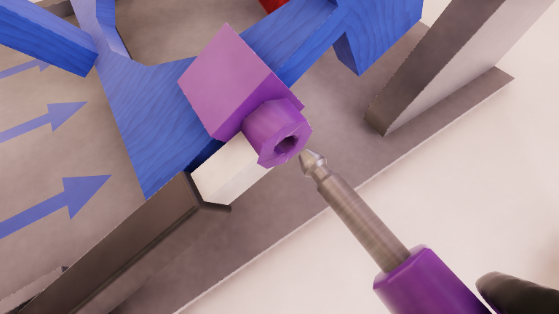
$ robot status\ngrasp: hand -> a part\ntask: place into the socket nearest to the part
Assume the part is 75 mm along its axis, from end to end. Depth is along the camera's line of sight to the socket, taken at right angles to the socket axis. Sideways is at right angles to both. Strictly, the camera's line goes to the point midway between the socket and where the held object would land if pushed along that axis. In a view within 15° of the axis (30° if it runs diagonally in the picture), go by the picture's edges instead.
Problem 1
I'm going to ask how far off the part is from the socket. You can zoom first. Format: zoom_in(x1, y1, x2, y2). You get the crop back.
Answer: zoom_in(220, 70, 380, 230)
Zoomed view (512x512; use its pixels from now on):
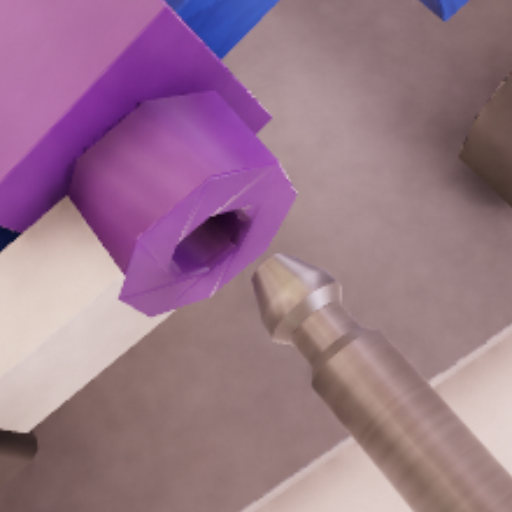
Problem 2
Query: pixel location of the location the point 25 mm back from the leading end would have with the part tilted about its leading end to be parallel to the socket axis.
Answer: (449, 482)
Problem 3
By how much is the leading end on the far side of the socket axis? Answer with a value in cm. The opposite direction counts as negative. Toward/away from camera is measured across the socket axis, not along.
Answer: -0.54
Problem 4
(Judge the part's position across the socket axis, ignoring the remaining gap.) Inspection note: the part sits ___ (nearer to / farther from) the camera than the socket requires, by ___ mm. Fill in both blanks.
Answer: Nearer to, 5.4 mm
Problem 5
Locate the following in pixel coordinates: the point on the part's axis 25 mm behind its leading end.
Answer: (450, 481)
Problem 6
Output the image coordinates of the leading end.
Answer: (267, 266)
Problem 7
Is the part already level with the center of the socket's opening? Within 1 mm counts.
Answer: No
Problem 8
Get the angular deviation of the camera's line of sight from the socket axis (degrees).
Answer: 65°
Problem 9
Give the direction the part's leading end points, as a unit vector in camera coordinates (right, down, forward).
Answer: [-0.56, -0.71, 0.43]
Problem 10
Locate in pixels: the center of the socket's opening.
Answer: (209, 244)
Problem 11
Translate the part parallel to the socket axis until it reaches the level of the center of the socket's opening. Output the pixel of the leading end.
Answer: (218, 207)
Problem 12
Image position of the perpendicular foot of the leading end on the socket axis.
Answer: (254, 300)
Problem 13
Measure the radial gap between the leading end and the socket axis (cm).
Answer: 0.62 cm
